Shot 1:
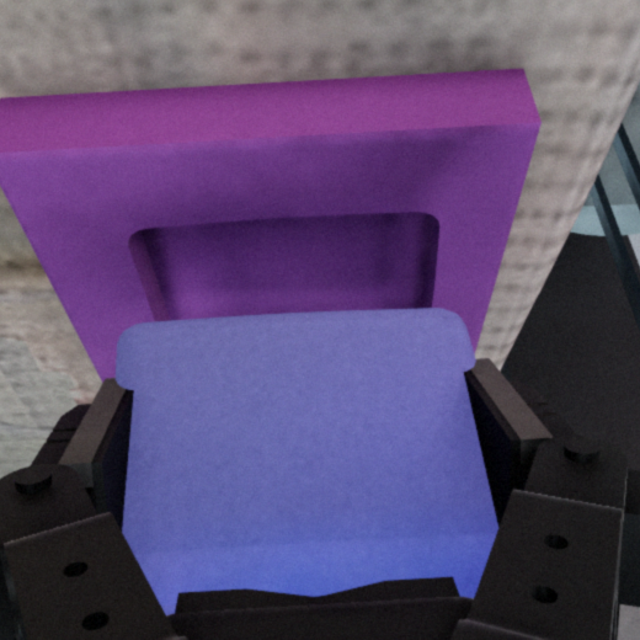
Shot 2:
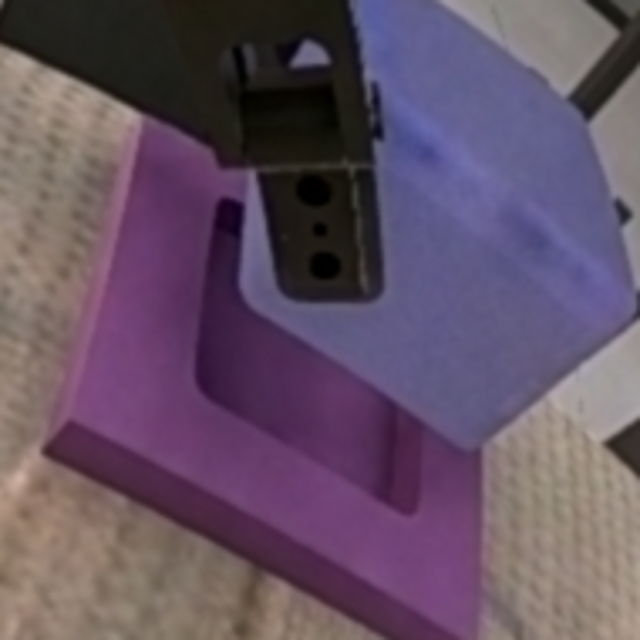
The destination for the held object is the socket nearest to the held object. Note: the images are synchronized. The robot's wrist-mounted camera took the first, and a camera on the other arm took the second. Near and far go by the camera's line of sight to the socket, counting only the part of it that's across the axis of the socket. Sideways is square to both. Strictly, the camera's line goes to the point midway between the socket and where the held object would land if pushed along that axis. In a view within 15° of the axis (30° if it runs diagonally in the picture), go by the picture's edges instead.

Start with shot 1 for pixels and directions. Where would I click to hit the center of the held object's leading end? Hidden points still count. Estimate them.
(295, 388)
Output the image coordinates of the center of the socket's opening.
(292, 306)
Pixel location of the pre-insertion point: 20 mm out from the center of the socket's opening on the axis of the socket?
(295, 375)
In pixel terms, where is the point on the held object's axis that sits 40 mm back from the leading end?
(305, 568)
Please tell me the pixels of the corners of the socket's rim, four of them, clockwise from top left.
(121, 226), (449, 208), (420, 366), (175, 379)
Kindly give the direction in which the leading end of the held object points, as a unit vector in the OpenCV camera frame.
[-0.05, -0.79, 0.61]
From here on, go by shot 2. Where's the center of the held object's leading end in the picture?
(365, 274)
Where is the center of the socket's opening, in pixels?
(321, 344)
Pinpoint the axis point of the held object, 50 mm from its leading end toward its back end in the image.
(493, 132)
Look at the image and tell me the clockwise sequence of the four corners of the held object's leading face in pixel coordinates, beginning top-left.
(254, 117), (461, 257), (471, 462), (230, 300)
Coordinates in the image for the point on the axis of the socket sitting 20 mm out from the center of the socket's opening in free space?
(366, 299)
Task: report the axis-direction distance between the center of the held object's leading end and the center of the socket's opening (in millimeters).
26 mm
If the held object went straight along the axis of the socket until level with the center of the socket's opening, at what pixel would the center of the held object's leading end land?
(306, 334)
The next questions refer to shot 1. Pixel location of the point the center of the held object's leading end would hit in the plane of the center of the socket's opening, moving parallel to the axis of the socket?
(292, 295)
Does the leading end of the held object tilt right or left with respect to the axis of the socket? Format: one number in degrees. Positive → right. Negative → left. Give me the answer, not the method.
-1
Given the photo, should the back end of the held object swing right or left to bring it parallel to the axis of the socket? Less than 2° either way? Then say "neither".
neither
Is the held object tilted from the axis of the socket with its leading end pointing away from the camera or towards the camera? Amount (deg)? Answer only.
0°
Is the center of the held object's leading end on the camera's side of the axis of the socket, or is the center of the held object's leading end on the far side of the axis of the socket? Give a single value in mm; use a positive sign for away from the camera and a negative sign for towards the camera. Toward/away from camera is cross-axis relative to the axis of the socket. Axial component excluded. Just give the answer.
-5
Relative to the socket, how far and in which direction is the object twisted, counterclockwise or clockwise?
It's twisted 2° clockwise.
